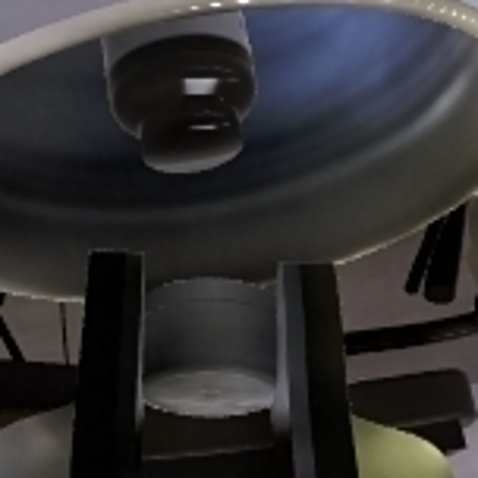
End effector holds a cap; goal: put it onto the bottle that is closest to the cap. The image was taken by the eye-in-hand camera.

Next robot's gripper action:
Tilt the cap's rear end 9° to the right and 8° further from the camera, pivoting on its leading end. Shift the cap 1 mm to the right. Then guide it straight on.
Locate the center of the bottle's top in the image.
(193, 150)
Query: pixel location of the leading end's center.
(210, 309)
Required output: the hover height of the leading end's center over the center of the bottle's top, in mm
26 mm
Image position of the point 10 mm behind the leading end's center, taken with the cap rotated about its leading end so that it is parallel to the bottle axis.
(222, 374)
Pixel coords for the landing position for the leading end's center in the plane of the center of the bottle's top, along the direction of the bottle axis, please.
(183, 150)
